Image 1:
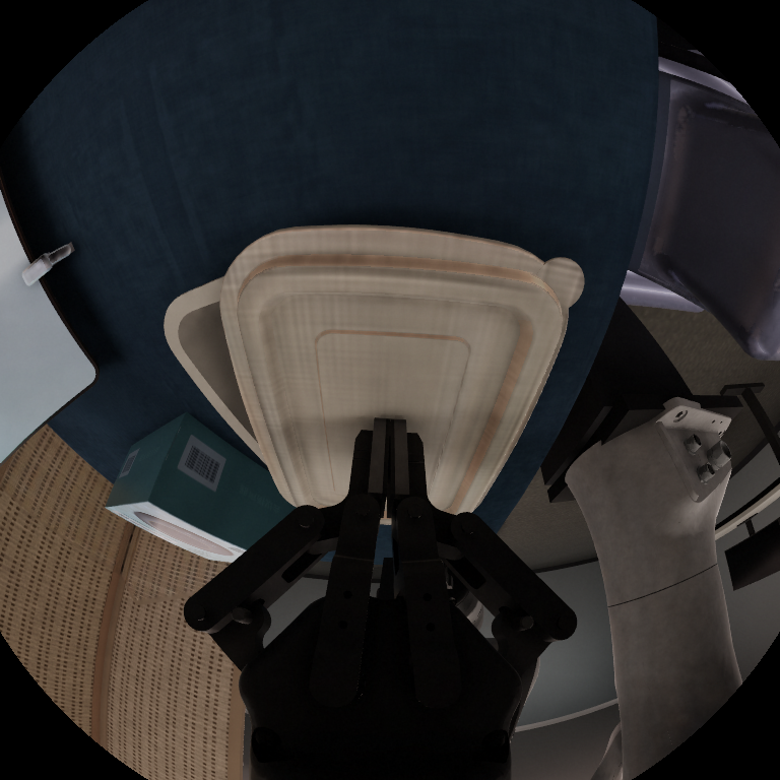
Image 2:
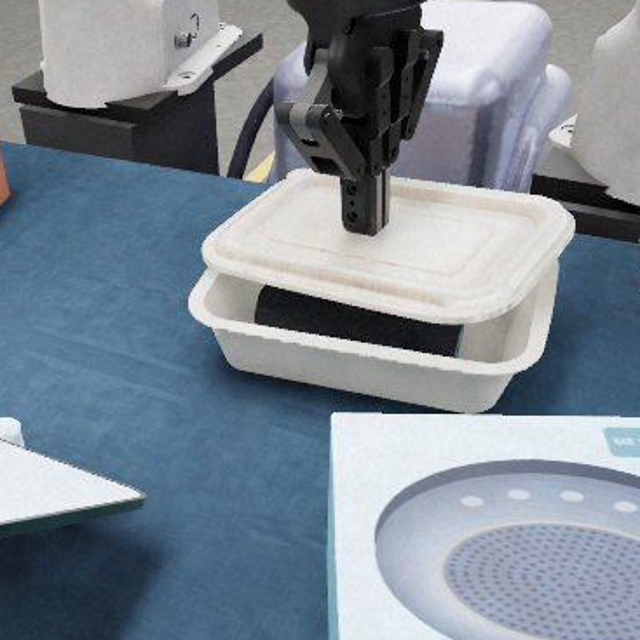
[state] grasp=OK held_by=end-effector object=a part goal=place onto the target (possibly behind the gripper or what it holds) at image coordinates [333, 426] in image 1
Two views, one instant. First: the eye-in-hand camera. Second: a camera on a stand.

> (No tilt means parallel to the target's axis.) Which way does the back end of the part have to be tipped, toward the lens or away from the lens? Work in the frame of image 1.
Away from the lens

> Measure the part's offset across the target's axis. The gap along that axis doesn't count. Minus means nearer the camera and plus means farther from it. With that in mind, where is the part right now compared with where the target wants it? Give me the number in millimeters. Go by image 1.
-13.2 mm

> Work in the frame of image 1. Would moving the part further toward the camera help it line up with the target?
No

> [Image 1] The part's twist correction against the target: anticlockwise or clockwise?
The twist correction is anticlockwise.

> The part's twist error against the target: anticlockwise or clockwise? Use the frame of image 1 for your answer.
The twist error is clockwise.

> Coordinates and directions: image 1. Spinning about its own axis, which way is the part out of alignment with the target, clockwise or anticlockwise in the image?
It's out clockwise.

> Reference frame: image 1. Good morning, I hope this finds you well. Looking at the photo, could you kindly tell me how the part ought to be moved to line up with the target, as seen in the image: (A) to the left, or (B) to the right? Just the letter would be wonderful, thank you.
A

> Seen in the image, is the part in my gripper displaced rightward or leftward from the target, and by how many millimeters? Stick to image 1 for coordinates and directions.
Rightward, 25.4 mm
